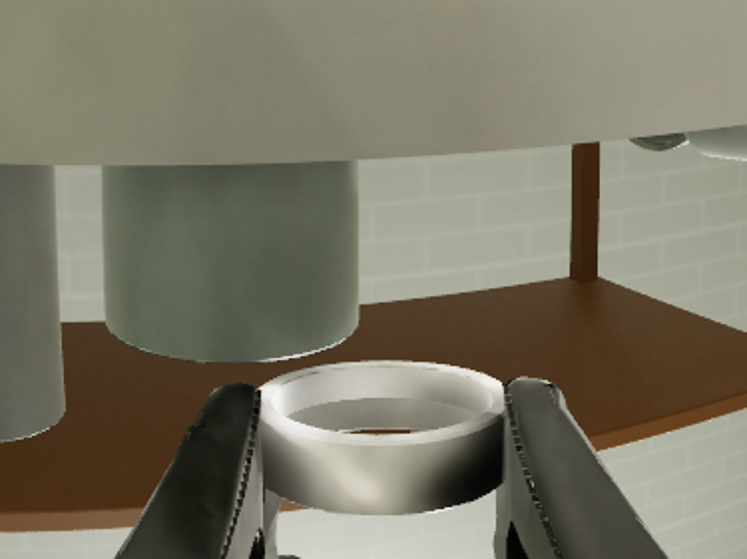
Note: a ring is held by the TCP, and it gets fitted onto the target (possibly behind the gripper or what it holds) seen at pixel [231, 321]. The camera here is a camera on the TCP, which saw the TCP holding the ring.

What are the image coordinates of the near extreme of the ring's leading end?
[393, 442]
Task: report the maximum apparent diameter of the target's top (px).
255 px
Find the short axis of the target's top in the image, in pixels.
77 px
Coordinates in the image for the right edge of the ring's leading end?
[511, 389]
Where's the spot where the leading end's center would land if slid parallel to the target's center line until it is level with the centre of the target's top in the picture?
[382, 335]
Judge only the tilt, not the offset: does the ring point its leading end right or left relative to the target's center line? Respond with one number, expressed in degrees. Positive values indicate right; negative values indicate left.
-0.3
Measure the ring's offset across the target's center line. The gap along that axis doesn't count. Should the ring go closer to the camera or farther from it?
Farther
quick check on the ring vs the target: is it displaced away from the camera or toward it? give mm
toward the camera, 4.4 mm
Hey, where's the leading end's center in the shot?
[382, 396]
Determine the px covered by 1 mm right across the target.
9.7
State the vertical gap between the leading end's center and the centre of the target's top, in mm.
6.8 mm
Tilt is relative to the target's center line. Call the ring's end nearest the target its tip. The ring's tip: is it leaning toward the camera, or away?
away
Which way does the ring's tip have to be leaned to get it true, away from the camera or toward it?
Toward
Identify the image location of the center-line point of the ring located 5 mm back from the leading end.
[382, 440]
